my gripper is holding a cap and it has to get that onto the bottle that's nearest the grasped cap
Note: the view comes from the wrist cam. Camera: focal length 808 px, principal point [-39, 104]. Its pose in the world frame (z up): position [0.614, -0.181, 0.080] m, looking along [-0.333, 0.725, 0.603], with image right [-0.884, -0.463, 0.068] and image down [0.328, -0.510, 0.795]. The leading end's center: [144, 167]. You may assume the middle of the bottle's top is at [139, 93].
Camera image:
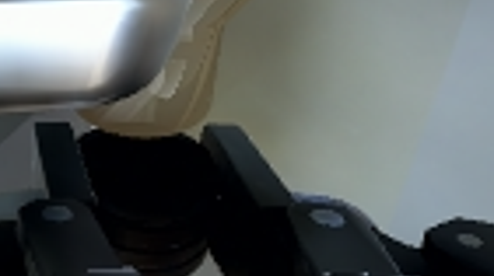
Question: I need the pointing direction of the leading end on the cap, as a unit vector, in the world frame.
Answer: [-0.07, -0.01, -1.00]
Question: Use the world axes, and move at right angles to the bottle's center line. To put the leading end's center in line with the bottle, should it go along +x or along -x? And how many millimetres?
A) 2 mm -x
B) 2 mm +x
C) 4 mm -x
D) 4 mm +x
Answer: B
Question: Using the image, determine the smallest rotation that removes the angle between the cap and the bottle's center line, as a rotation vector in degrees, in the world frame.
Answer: [1, -4, 0]
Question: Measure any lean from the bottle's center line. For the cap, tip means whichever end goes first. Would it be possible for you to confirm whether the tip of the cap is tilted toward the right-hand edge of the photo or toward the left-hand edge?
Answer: It is tilted toward the right-hand edge.
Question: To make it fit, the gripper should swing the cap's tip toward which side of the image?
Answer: Left
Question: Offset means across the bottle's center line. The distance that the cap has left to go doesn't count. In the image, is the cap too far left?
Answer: No
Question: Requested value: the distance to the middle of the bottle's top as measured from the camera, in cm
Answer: 14.8 cm
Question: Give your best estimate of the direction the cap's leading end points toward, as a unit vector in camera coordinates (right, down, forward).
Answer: [0.00, -0.81, -0.59]
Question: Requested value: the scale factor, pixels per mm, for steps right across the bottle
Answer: 5.7
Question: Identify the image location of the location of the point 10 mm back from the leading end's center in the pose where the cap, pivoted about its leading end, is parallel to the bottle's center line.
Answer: [140, 204]
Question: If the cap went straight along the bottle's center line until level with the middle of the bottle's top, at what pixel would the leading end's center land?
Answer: [150, 92]
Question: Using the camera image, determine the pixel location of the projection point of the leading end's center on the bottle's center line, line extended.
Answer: [133, 167]
